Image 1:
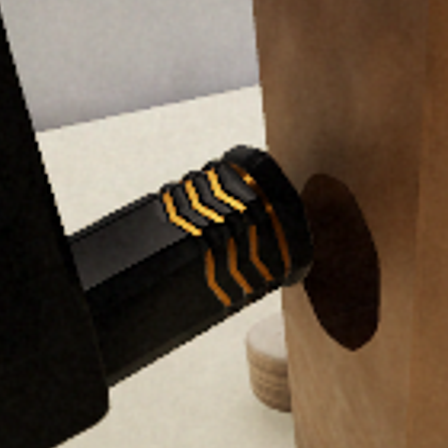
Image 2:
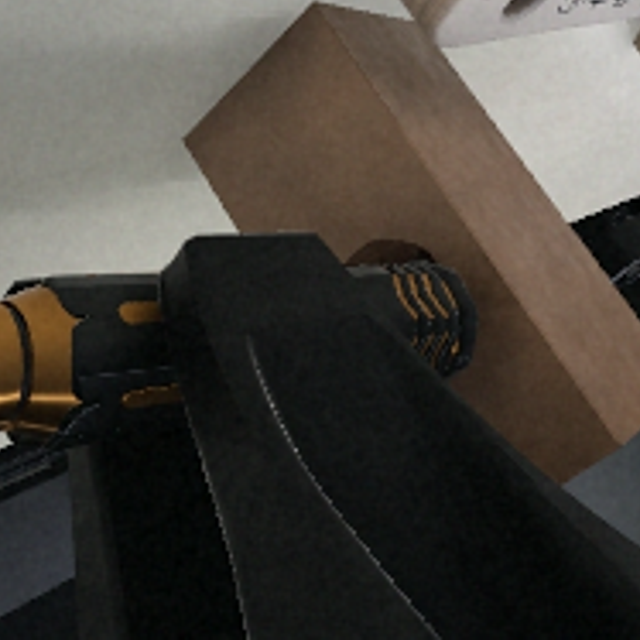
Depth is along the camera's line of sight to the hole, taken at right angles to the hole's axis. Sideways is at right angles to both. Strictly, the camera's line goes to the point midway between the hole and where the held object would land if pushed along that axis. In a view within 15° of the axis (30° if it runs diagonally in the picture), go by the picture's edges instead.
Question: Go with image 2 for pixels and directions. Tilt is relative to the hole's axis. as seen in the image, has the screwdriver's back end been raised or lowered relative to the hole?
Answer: it's been raised.
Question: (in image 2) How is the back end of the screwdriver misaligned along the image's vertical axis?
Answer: Tilted up
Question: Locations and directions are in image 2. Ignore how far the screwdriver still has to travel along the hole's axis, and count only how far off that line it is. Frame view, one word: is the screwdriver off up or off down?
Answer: down
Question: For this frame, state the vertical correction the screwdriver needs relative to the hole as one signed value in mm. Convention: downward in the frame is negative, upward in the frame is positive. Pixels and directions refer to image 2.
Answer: +4.0 mm
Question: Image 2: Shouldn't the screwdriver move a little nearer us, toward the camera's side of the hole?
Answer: No
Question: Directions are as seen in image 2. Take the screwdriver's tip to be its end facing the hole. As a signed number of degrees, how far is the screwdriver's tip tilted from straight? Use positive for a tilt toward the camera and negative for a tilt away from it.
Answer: +10°
